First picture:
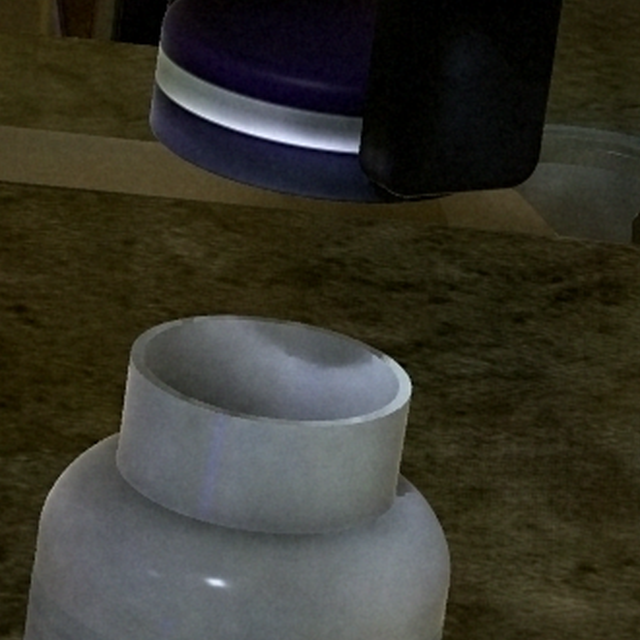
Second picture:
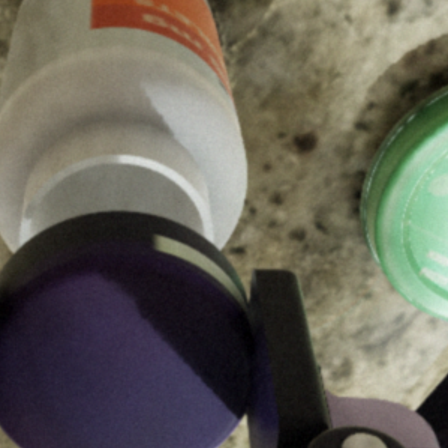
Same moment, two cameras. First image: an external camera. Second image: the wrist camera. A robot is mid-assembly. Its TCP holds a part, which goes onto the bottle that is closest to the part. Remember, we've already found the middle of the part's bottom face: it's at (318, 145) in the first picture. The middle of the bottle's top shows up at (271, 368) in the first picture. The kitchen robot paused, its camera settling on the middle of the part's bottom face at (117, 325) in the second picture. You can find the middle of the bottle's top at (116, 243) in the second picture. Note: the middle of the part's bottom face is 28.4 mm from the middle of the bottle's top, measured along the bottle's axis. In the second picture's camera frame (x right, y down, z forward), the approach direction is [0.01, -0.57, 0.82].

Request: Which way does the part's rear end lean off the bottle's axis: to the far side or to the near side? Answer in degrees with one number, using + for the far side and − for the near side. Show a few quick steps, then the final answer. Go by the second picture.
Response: If it were straight, the part would be seen about 34° from end-on
It's seen about 34° from end-on
Its rear end leans 34 - 34 = 0°
Answer: 0
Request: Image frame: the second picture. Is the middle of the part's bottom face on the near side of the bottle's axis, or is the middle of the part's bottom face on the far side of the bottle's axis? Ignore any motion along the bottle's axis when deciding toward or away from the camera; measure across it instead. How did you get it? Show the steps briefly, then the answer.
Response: The second picture: leading end at (117, 325), bottle at (116, 243)
The first picture: leading end at (318, 145), bottle at (271, 368)
Let g be the gap along the axis, d the offset away from the second picture's camera, and s the offset to the right in the second picture
s ≈ 0.1 mm
In the second picture it looks 12.3 mm out along the axis: 0.5 g + 0.87 d = 12.3
In the first picture it looks 26.8 mm out along the axis: 0.93 g - 0.22 d - 0.29 s = 26.8
Solving: g = 28.3 mm, d = -2.1 mm
Answer: Near side
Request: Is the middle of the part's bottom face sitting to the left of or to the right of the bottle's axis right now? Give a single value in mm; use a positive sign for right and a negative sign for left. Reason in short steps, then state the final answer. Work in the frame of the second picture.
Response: Leading end at (117, 325), bottle at (116, 243)
Gap along the axis ≈ 28.4 mm
Pushed straight on, it lands at (116, 233)
Its miss has a component of 0.3 px right
Scale that way ≈ 5.72 px/mm
Offset = 0.3 / 5.72 = 0.1 mm
Answer: 0.1
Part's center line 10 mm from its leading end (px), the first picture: (330, 64)
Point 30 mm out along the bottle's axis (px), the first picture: (306, 133)
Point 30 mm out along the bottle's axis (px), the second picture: (117, 342)
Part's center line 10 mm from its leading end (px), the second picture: (118, 364)
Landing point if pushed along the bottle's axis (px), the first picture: (286, 367)
